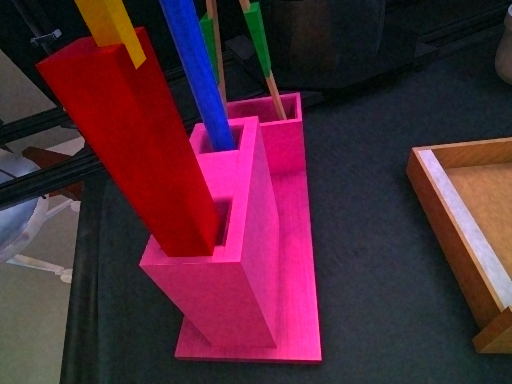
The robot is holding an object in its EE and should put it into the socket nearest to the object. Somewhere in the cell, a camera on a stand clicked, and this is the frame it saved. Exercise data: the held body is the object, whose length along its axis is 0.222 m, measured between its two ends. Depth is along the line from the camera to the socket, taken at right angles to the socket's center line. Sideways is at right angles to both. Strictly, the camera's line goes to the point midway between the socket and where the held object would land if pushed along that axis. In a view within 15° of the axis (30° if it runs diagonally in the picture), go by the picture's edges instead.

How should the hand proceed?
Move the object 3.7 mm right and 7.2 mm away from the camera. Then slide it straight in.
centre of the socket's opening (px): (198, 220)
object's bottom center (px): (195, 237)
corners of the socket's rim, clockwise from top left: (178, 200), (232, 196), (224, 245), (161, 248)
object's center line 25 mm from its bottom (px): (166, 182)
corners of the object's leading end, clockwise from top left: (180, 221), (220, 219), (212, 256), (167, 257)
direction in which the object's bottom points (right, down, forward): [0.17, 0.71, 0.68]
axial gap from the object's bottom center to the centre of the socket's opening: 1.0 mm
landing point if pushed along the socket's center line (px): (196, 239)
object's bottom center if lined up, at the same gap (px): (197, 218)
